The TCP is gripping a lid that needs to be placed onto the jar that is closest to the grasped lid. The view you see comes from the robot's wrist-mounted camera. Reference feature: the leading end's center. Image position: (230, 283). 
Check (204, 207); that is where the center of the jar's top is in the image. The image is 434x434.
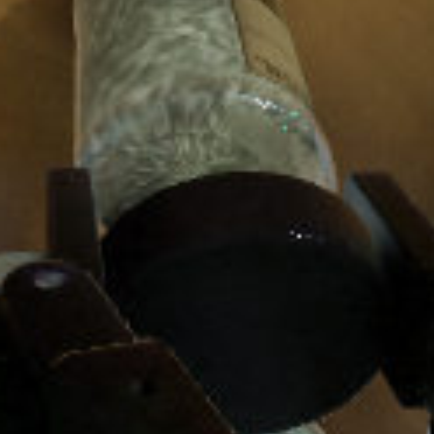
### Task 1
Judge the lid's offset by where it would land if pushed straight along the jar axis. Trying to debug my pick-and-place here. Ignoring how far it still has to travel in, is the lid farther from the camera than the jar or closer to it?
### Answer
Farther
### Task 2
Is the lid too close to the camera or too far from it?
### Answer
Too far
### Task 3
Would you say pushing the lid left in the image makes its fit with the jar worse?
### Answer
No
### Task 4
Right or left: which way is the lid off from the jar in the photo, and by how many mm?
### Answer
Right, 2.3 mm
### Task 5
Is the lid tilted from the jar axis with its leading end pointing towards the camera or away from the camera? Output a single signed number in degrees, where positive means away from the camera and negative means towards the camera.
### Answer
-1.3
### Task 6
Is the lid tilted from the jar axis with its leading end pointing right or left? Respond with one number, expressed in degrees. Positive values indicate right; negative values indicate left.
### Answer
-1.0
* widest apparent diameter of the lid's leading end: 294 px
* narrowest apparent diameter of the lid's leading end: 205 px
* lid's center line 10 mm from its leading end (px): (239, 332)
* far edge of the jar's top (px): (219, 301)
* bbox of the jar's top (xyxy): [71, 96, 337, 302]
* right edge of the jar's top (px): (338, 187)
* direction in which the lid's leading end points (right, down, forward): [-0.03, -0.61, 0.79]
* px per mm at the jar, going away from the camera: 4.6
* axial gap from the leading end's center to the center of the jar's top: 15.7 mm
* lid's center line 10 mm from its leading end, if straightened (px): (238, 331)
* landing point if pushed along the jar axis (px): (219, 216)
